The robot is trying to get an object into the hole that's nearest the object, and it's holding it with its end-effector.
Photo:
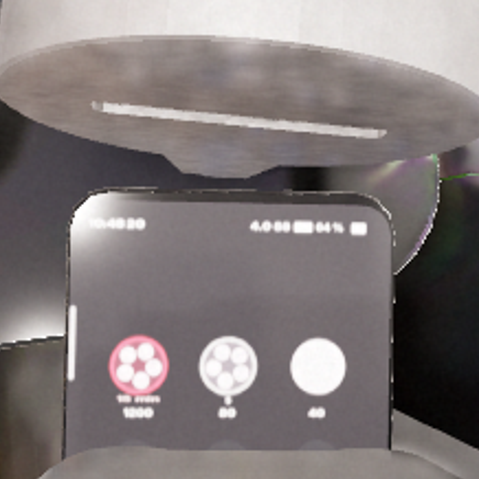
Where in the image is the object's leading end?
(234, 189)
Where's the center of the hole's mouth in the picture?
(240, 120)
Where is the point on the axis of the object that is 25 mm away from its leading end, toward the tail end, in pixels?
(231, 301)
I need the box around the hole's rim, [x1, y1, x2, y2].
[92, 101, 386, 137]
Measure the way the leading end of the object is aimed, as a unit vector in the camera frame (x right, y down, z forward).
[0.02, -1.00, 0.04]
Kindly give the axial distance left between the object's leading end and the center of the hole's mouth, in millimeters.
19.9
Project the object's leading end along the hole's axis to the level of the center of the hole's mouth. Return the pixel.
(240, 103)
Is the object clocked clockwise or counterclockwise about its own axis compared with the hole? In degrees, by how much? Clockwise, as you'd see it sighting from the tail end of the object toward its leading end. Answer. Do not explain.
1° counterclockwise
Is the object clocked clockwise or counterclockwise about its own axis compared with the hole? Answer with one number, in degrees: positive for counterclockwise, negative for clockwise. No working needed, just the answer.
+1
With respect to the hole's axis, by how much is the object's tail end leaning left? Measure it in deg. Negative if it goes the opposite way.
-3
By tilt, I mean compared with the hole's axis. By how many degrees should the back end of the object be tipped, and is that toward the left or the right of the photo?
3°, toward the left.
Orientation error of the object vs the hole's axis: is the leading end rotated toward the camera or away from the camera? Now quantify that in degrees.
8° toward
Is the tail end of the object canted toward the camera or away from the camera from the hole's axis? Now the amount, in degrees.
8° away
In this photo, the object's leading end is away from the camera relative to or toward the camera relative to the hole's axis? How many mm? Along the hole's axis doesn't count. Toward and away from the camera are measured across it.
Hard to tell from this view: somewhere between 25.0 mm toward and 15.0 mm toward. I'd look again from closer, or from another side.
